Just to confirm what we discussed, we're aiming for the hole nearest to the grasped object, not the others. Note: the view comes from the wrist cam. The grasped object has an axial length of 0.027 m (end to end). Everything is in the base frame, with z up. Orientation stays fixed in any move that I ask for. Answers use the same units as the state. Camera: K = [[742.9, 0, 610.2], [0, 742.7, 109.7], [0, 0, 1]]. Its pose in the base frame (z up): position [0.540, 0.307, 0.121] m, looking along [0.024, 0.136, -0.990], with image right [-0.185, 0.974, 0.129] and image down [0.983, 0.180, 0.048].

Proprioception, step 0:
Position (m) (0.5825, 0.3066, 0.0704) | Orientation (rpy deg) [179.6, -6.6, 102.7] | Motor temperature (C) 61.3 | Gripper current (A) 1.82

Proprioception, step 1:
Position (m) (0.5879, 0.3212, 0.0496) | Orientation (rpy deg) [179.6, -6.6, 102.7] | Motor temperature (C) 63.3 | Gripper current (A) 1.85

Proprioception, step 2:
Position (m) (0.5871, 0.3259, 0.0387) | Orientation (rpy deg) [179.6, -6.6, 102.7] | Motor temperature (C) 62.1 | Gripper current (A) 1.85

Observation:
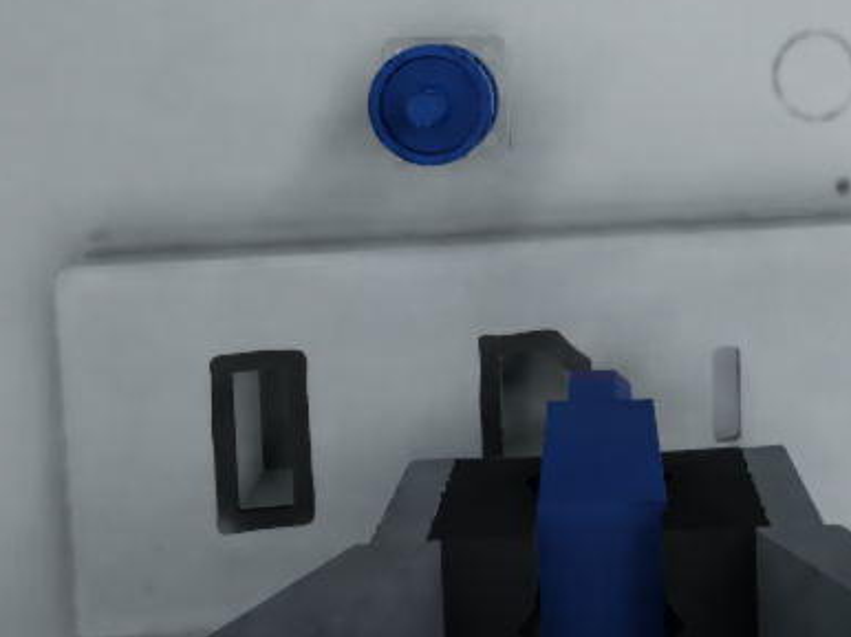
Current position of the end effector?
(0.5871, 0.3259, 0.0387)
